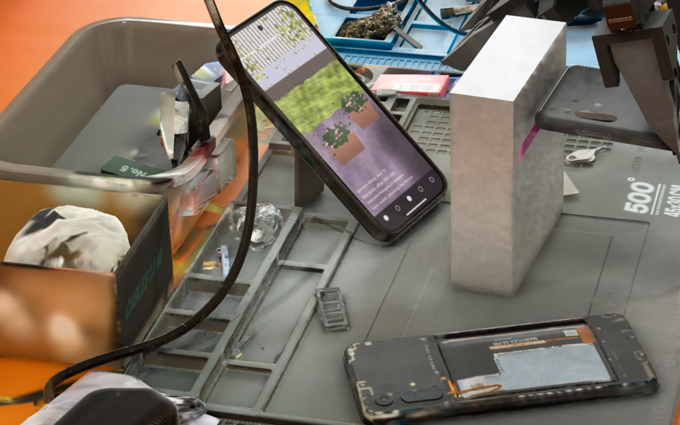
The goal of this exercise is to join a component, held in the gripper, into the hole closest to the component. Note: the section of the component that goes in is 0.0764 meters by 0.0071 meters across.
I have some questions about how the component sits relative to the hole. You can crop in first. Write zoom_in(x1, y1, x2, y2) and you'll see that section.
zoom_in(420, 0, 660, 240)
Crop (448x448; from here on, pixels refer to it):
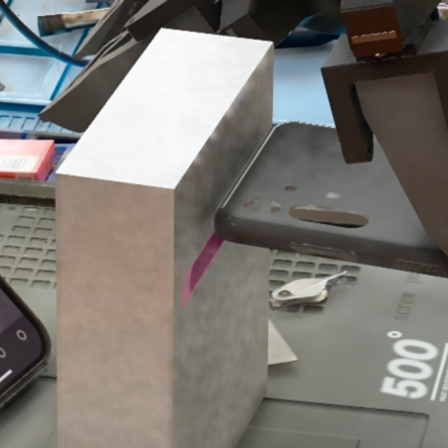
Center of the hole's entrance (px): (225, 225)
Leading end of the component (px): (240, 175)
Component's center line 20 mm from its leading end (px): (302, 185)
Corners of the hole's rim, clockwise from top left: (259, 160), (259, 184), (190, 293), (190, 269)
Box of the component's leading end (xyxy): [209, 127, 270, 228]
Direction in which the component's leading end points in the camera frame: [-0.93, -0.17, 0.31]
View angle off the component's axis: 77°
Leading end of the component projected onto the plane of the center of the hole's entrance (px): (233, 174)
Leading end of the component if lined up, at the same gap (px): (233, 226)
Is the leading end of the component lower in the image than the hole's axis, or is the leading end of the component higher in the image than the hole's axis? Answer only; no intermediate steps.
Higher
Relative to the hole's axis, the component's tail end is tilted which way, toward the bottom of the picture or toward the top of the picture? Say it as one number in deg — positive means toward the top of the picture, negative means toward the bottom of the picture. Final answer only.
-1
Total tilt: 2°
